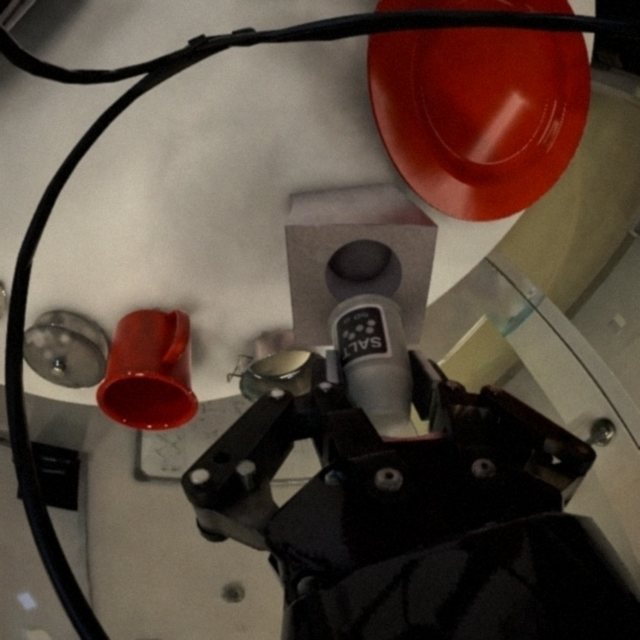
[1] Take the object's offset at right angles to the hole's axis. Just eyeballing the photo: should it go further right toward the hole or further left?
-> It should go further right.
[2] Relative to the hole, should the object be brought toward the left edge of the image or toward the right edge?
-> It should be brought toward the right edge.
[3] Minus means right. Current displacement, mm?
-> 4.2 mm
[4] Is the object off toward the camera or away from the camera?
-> away from the camera
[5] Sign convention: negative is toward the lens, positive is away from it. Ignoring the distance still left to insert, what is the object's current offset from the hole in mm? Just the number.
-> 22.7
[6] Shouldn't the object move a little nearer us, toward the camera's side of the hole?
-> Yes
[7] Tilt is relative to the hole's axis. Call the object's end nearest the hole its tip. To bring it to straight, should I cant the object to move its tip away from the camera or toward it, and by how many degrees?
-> Tip away from the camera, 8°
